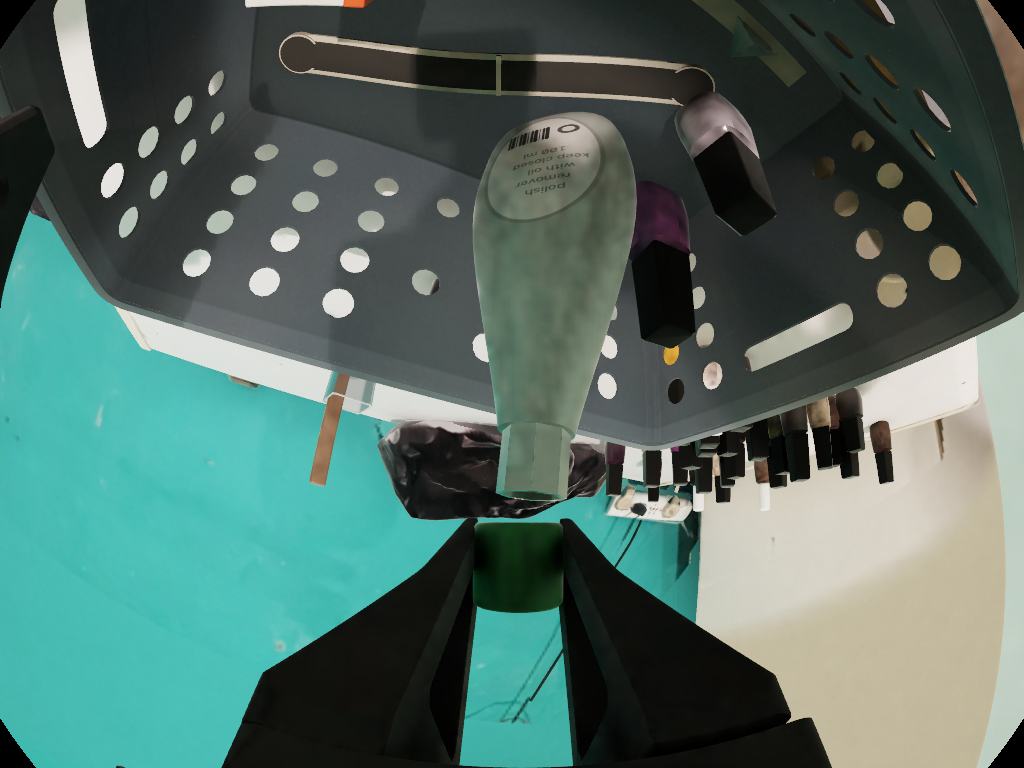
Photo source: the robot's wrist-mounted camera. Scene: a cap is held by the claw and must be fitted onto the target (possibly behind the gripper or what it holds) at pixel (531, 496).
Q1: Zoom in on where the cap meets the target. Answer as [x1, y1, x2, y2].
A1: [420, 450, 600, 630]
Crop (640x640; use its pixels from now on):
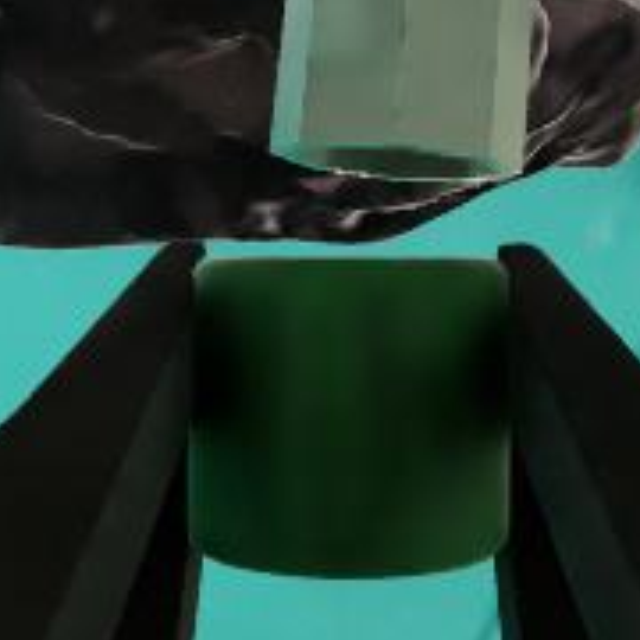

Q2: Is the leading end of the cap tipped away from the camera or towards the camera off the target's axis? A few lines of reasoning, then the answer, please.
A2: If it were straight, the cap would be seen about 86° from end-on
It's seen about 90° from end-on
Its tail end leans 90 - 86 = 4° away from the camera, so its leading end points towards the camera
So: Towards

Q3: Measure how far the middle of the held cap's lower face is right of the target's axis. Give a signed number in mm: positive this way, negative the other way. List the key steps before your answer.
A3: Leading end at [350, 257], target at [395, 164]
Gap along the axis ≈ 6.8 mm
Pushed straight on, it lands at [359, 165]
Its miss has a component of 35.6 px left
Scale that way ≈ 13.87 px/mm
Offset = 35.6 / 13.87 = 2.6 mm
So: -2.6

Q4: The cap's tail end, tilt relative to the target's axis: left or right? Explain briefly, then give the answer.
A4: Leading end at [350, 257]
20 mm back along its center line: [347, 527]
If it were straight, that would be at [323, 529]
The difference has a component of 24.5 px right
At about 14.12 px/mm, that's 24.5 / 14.12 = 1.7 mm
Its tail end leans asin(1.7 / 20) = 5° that way, so its leading end points left
So: Right
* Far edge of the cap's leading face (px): [351, 258]
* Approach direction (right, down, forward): [0.10, -0.91, 0.39]
